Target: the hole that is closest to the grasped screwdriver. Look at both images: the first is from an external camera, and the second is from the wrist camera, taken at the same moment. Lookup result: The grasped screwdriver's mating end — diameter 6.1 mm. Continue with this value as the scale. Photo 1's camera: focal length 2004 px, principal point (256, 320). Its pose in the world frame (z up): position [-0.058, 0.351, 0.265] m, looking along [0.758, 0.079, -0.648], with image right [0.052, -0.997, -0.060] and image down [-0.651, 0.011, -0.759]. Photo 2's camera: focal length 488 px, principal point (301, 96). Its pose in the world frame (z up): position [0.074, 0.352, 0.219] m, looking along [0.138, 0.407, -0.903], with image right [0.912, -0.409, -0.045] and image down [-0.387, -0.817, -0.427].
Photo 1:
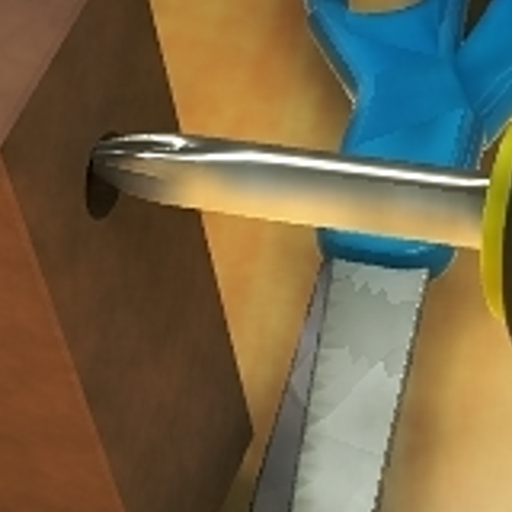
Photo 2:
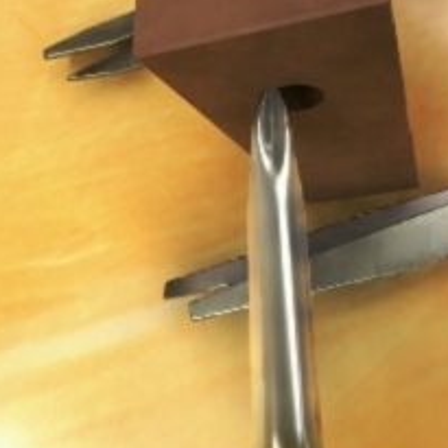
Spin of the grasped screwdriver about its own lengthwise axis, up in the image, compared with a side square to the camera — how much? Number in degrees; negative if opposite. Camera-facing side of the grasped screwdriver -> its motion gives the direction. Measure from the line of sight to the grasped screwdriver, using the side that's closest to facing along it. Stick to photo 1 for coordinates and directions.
-35
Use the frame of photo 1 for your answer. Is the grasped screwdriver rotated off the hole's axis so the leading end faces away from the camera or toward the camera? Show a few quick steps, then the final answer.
Leading end at (96, 157)
30 mm back along its center line: (431, 205)
If it were straight, that would be at (434, 224)
The difference has a component of 5.5 px toward the camera
At about 3.16 px/mm, that's 5.5 / 3.16 = 1.7 mm
Its rear end leans asin(1.7 / 30) = 3° that way, so its leading end points away from the camera
Answer: away
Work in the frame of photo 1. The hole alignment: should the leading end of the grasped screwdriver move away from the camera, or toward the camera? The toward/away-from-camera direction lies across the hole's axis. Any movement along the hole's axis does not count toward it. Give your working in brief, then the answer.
Photo 1: leading end at (96, 157), hole at (105, 175)
Photo 2: leading end at (270, 94), hole at (294, 98)
Let g be the gap along the axis, d the offset away from photo 1's camera, and s the offset downward in photo 1
s ≈ -1.4 mm
In photo 1 it looks -1.0 mm out along the axis: 0.91 g + 0.4 d = -1.0
In photo 2 it looks -2.8 mm across the axis (right is positive): 0.78 d - 0.62 s = -2.8
Solving: g = 1.0 mm, d = -4.7 mm
Answer: away
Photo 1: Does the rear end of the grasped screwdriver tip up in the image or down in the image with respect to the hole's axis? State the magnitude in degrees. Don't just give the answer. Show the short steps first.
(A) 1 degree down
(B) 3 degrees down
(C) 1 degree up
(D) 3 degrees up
Leading end at (96, 157)
30 mm back along its center line: (431, 205)
If it were straight, that would be at (434, 224)
The difference has a component of 17.6 px up in the image
At about 12.61 px/mm, that's 17.6 / 12.61 = 1.4 mm
Its rear end leans asin(1.4 / 30) = 3° that way, so its leading end points down in the image
Answer: D
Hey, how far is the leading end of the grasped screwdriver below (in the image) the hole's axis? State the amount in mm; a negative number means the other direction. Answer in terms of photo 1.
-1.4
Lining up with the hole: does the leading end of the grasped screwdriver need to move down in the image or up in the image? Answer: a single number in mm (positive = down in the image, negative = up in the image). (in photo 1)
+1.4
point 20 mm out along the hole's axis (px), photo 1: (320, 218)
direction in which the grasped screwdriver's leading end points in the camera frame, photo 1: [-0.91, -0.16, 0.38]
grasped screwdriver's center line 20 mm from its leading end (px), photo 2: (278, 266)
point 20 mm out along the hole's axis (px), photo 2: (308, 260)
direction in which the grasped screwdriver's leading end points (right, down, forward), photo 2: [-0.07, -0.87, 0.49]
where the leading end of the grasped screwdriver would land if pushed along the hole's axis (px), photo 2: (270, 87)
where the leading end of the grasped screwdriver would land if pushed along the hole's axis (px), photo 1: (86, 155)
